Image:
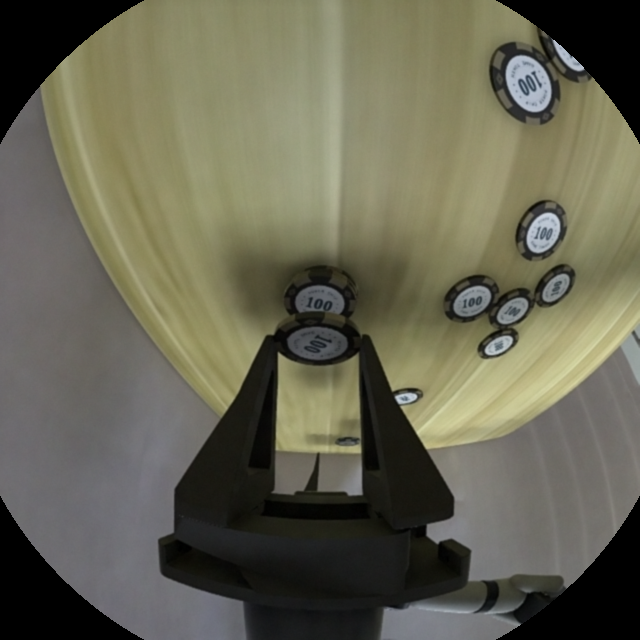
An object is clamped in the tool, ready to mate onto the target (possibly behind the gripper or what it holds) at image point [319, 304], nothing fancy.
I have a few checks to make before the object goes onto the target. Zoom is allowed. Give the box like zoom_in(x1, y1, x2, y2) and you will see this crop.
zoom_in(260, 240, 440, 420)
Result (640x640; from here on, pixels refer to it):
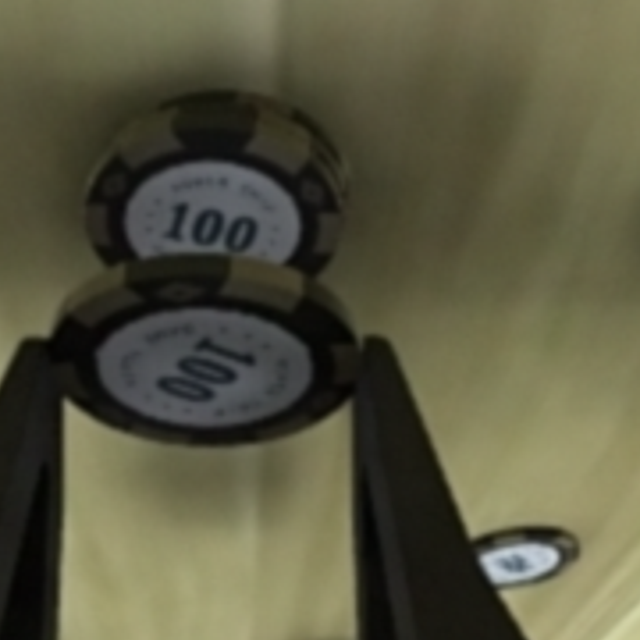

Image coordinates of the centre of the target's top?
(212, 229)

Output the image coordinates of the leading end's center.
(205, 352)

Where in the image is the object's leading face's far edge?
(200, 428)

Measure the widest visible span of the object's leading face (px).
313 px

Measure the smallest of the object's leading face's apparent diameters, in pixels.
177 px

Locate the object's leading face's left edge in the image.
(49, 345)

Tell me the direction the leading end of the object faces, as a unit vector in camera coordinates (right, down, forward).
[0.02, -0.79, 0.62]

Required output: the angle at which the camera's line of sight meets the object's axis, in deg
56 degrees

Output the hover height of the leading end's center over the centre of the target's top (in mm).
28.6 mm

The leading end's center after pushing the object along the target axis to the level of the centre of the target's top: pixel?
(214, 199)

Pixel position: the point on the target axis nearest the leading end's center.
(202, 380)

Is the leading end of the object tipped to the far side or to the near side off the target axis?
near side

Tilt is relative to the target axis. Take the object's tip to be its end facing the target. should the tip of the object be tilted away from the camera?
yes

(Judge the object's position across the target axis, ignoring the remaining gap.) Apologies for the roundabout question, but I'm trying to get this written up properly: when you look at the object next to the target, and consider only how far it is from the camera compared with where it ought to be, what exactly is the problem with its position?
It's too close to the camera

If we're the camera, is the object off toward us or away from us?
toward us

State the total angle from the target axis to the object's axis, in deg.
4 degrees
